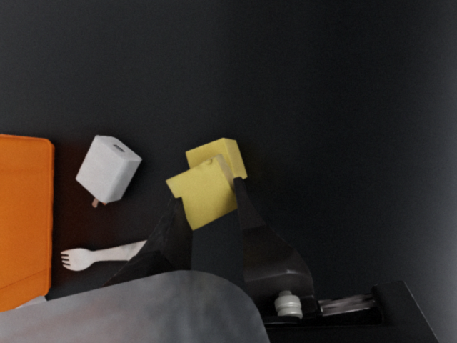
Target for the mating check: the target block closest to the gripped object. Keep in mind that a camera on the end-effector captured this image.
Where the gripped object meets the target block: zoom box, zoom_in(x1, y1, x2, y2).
zoom_in(140, 110, 310, 280)
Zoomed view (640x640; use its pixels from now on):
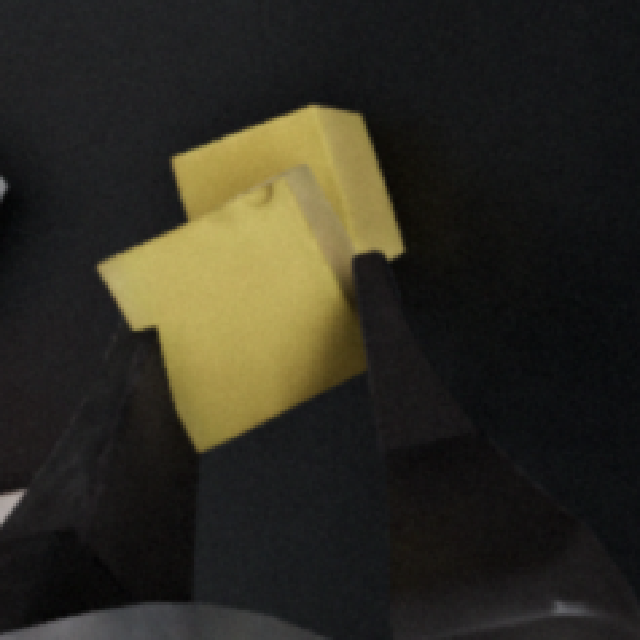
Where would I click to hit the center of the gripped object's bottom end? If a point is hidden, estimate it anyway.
[274, 279]
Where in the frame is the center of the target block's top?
[261, 210]
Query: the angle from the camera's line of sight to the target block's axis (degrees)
24°
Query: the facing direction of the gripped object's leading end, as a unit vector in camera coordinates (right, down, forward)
[0.11, -0.12, 0.99]
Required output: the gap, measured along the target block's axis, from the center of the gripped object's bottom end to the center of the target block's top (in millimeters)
8.0 mm
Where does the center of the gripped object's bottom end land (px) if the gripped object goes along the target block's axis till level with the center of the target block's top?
[290, 275]
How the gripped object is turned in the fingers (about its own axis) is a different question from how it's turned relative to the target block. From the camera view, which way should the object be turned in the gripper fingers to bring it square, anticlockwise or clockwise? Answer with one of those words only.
clockwise
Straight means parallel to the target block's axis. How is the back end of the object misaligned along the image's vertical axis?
Tilted down
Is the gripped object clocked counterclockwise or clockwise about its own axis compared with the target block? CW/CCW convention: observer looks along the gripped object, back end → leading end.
counterclockwise
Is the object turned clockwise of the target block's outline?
No.
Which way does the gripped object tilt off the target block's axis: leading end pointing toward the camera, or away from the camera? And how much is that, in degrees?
away, 12°
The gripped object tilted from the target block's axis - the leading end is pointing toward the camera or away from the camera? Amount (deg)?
away, 12°
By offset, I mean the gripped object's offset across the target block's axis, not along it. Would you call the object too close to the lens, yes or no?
Yes
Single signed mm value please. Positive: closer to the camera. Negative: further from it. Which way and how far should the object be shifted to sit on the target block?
-3.7
